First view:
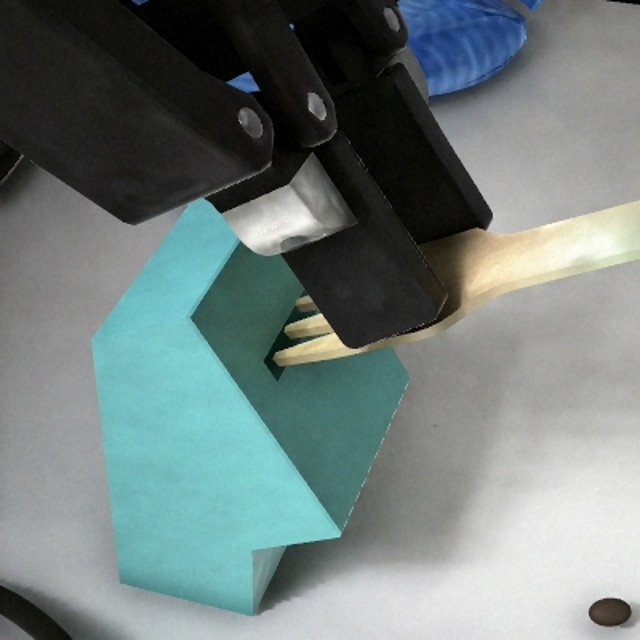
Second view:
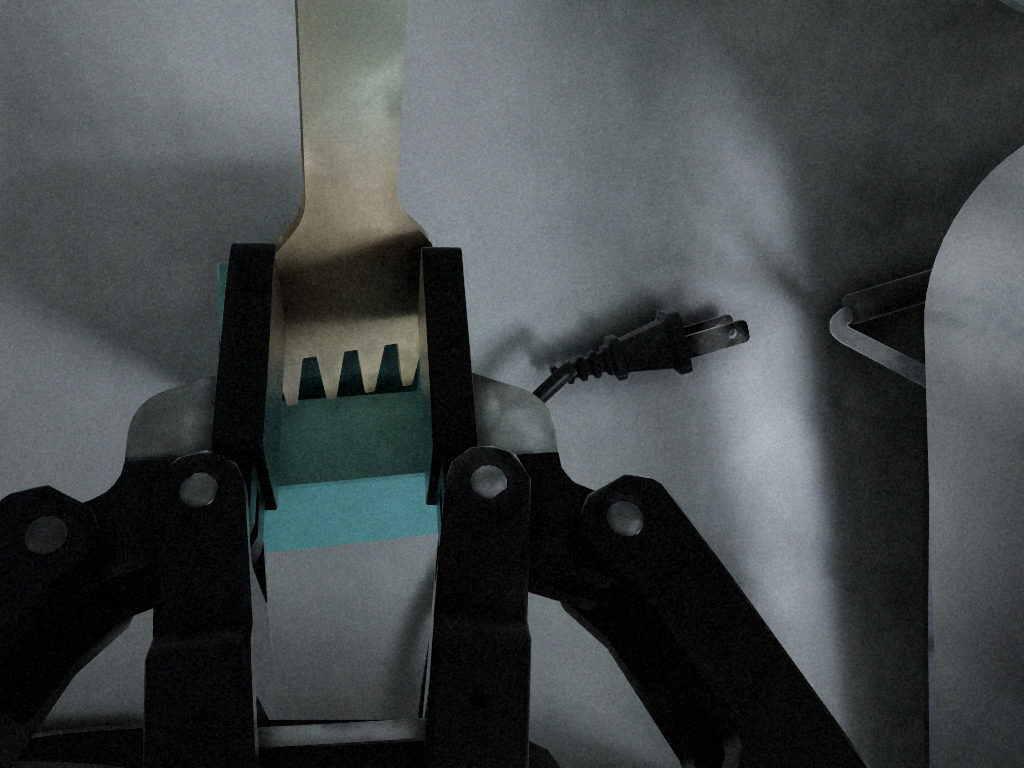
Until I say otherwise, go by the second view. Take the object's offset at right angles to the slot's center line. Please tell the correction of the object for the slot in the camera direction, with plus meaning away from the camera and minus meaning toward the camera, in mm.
+2 mm
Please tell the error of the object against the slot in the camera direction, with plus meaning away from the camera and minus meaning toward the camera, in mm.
-2 mm
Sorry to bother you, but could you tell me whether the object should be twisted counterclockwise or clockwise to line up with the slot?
Clockwise
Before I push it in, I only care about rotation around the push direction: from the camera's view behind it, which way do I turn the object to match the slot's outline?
Clockwise
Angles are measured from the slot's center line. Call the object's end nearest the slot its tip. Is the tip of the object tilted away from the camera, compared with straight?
Yes
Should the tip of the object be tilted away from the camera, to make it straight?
No
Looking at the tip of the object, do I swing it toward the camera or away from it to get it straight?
Toward
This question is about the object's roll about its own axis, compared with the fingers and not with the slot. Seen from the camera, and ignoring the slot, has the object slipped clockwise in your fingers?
No
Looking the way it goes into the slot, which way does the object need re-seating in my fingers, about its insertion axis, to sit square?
Clockwise
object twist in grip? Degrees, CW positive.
-12°
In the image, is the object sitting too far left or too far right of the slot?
Right
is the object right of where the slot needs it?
yes
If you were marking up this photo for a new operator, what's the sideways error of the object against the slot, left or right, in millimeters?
Right, 2 mm
